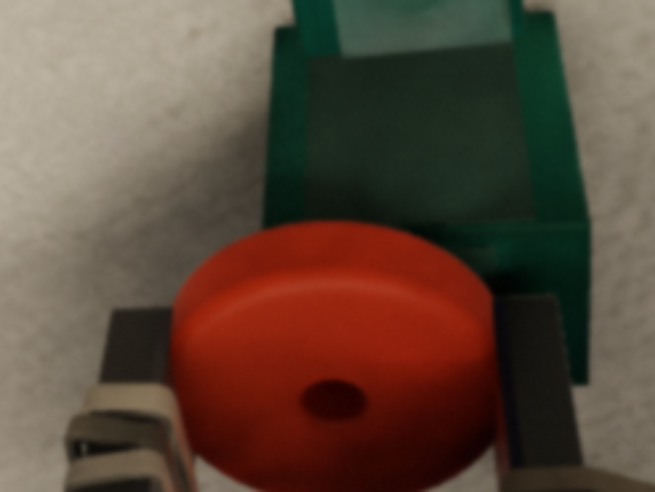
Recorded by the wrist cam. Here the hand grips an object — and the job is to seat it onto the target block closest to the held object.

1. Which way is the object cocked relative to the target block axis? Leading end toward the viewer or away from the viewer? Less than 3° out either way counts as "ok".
ok
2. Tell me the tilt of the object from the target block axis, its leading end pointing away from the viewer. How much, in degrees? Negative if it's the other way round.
0
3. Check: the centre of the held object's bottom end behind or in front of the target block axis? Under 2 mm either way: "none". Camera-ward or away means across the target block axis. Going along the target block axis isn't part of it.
In front
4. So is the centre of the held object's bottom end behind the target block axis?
No
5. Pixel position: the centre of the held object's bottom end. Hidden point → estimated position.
(335, 335)
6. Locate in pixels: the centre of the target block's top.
(429, 323)
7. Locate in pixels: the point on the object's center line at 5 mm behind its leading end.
(334, 371)
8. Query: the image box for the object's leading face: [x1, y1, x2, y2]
[169, 212, 505, 444]
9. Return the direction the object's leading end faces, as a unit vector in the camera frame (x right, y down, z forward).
[0.07, -0.58, 0.81]
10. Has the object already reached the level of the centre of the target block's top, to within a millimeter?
No
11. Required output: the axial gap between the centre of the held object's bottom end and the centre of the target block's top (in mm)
4.5 mm
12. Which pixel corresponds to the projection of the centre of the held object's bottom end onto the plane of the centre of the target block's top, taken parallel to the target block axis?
(335, 304)
